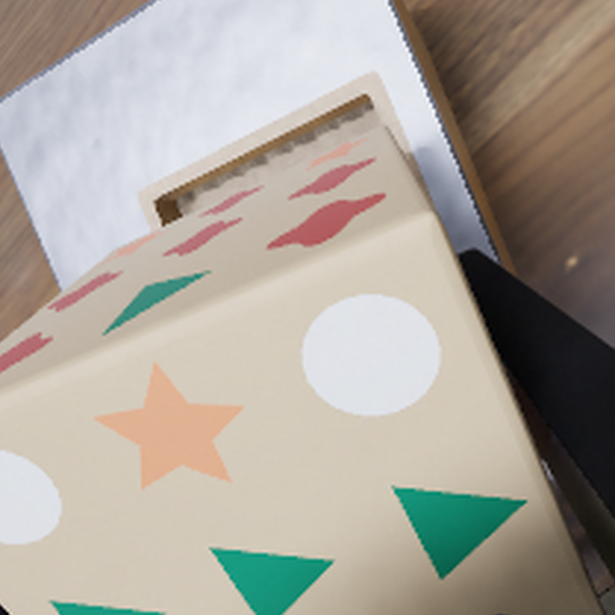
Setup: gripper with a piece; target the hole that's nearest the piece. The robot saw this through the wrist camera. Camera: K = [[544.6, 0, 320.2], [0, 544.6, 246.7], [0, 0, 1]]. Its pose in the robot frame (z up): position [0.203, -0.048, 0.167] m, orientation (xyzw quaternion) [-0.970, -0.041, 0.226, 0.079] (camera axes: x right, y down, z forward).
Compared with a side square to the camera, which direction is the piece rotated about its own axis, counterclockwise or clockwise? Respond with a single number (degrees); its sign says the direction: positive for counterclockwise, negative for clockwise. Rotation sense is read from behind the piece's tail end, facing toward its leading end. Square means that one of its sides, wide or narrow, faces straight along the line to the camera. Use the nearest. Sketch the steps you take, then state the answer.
Across its leading end, its midline runs from x=185, y=367 to x=446, y=262
Square to the camera, that would run from x=166, y=296 to x=452, y=339
So it's rolled about 33° counterclockwise
=> 33

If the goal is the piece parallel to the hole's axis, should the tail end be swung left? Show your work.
Leading end at x=309, y=317
50 mm back along its center line: x=278, y=524
If it were straight, that would be at x=170, y=433
The difference has a component of 96.9 px right
At about 8.53 px/mm, that's 96.9 / 8.53 = 11.4 mm
Its tail end leans asin(11.4 / 50) = 13° that way, so its leading end points left
=> yes

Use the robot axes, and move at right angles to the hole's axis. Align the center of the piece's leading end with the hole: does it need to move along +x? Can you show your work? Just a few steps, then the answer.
Move right ≈ -7.2 mm, along [0.98, 0.04, -0.18]
Move down in the image ≈ -6.6 mm, along [-0.02, -0.96, -0.29]
x: -7.2 × 0.98 + -6.6 × -0.02 = -6.9 mm
=> no

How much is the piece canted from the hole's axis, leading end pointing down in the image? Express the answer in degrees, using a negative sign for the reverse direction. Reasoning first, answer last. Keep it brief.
Leading end at x=309, y=317
50 mm back along its center line: x=278, y=524
If it were straight, that would be at x=170, y=433
The difference has a component of 86.9 px down in the image
At about 8.62 px/mm, that's 86.9 / 8.62 = 10.1 mm
Its tail end leans asin(10.1 / 50) = 12° that way, so its leading end points up in the image
=> -12

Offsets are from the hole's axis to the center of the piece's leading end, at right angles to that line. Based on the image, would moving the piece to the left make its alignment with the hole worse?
No

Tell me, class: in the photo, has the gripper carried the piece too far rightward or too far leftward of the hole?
It has carried it too far rightward.

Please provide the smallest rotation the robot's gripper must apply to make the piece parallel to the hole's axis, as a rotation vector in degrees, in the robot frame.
[-12, -13, -2]

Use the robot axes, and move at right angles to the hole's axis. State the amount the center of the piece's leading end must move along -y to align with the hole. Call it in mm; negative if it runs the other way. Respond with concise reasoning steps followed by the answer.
Move right ≈ -7.2 mm, along [0.98, 0.04, -0.18]
Move down in the image ≈ -6.6 mm, along [-0.02, -0.96, -0.29]
y: -7.2 × 0.04 + -6.6 × -0.96 = 6.0 mm
=> -6.0

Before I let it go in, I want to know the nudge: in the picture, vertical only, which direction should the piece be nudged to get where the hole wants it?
Up

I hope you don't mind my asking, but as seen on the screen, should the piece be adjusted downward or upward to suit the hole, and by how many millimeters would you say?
Upward, 6.6 mm
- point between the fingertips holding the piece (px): x=271, y=351
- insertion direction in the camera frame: [0.28, -0.13, 0.95]
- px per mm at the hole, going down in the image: 4.3
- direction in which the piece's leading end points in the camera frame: [0.05, -0.33, 0.94]
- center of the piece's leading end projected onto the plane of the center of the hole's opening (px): x=332, y=298
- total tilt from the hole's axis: 18 deg
